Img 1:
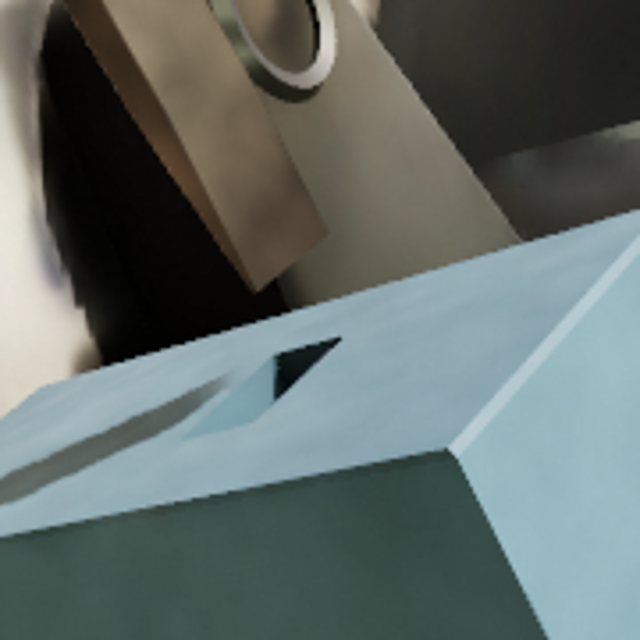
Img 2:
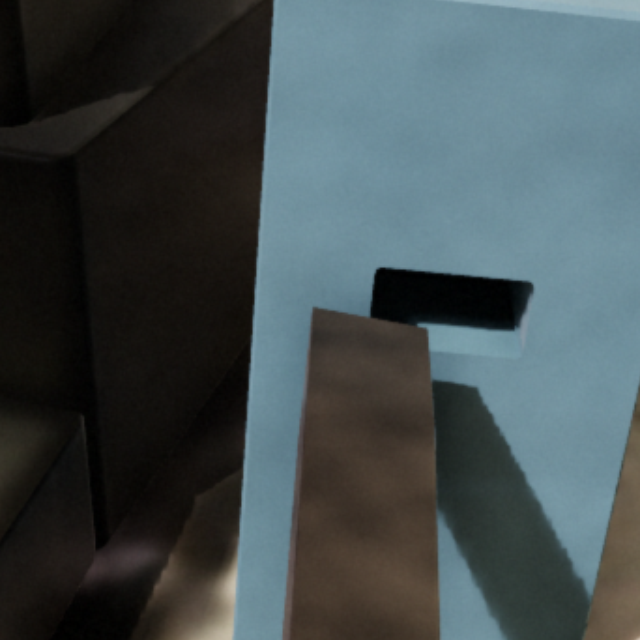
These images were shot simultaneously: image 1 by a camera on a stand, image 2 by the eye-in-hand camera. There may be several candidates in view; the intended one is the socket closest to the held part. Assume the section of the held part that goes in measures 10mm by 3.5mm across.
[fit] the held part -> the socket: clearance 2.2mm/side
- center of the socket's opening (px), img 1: (263,387)
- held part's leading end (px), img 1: (292,263)
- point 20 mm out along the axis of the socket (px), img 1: (145,164)
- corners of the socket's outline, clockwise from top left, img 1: (178,441), (273,354), (347,334), (252,423)
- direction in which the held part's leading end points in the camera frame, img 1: [0.53, 0.84, 0.14]
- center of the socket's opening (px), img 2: (450,313)
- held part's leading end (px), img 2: (370,320)
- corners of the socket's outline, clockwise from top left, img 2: (375,266), (535,282), (522,359), (366,345)
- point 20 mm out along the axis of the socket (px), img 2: (460,428)
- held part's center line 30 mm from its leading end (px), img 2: (363,552)
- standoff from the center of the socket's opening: 0.007 m
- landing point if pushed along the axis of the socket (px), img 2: (370,285)
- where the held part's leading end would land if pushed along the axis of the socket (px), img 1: (330,338)

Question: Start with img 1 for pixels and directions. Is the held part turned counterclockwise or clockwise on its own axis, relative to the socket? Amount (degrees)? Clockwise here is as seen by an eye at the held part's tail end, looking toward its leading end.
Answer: clockwise, 6.2°

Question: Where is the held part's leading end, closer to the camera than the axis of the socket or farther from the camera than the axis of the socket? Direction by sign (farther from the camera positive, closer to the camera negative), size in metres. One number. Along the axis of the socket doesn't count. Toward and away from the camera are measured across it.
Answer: 0.004

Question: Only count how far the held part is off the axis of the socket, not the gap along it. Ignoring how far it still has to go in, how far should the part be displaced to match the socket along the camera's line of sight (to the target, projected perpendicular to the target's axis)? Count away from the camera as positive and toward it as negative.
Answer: -4 mm

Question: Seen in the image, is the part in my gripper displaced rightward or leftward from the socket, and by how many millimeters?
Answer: Rightward, 6 mm

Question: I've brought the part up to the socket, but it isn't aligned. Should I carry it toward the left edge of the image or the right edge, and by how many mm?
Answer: The left edge, 6 mm

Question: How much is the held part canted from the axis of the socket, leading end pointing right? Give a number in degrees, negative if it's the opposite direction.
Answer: 3.4

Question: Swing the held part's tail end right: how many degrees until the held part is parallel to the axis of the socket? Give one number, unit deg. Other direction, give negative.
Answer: 3.4

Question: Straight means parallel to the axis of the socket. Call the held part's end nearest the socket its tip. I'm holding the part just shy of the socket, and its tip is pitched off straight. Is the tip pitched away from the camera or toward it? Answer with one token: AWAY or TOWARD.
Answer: TOWARD

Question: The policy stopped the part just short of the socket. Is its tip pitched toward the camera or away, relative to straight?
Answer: Its tip is pitched toward the camera.
